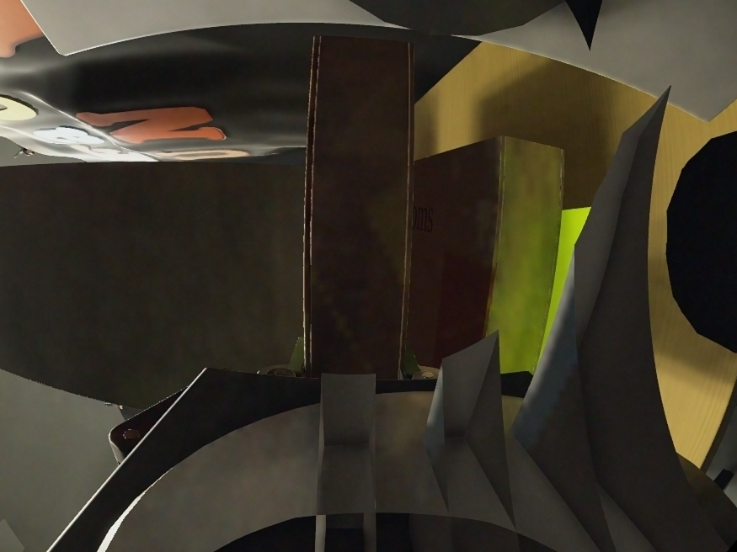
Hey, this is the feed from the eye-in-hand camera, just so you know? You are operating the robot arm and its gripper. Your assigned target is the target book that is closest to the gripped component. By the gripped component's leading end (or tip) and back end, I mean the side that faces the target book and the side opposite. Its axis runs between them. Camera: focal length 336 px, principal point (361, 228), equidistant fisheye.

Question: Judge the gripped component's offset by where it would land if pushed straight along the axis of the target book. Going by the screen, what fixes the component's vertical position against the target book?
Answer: Bring it lower
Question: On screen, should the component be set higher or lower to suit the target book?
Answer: lower
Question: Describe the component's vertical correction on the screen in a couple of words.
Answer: Move it down
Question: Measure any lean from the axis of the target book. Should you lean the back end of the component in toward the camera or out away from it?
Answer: toward
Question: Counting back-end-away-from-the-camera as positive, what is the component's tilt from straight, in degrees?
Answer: 4.6 degrees
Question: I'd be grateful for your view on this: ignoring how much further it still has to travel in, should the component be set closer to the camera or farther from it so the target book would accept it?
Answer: farther
